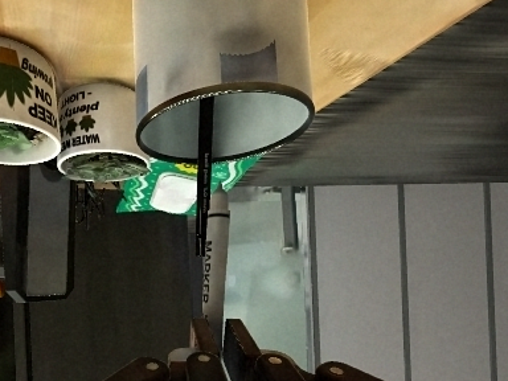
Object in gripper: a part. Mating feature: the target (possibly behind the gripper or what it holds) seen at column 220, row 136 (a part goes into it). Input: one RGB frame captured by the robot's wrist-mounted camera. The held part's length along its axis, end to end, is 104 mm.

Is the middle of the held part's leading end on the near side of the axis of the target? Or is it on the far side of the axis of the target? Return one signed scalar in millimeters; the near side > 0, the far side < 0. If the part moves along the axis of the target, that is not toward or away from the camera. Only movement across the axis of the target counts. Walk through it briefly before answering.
Leading end at (220,180), target at (220,136)
Gap along the axis ≈ 14.5 mm
Pushed straight in, it lands at (218,150)
Its miss has a component of 14.1 px to the far side
Scale that way ≈ 0.83 px/mm
Offset = 14.1 / 0.83 = 17.0 mm
=> -17.0
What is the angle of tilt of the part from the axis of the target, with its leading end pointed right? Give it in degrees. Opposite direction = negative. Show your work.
Leading end at (220,180)
50 mm back along its center line: (215,284)
If it were straight, that would be at (225,284)
The difference has a component of 9.6 px left
At about 2.12 px/mm, that's 9.6 / 2.12 = 4.5 mm
Its rear end leans asin(4.5 / 50) = 5° that way, so its leading end points right
=> 5
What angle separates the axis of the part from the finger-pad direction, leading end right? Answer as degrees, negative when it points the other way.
1
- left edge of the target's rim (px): (142,147)
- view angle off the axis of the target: 68°
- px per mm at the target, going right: 2.4
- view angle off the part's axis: 73°
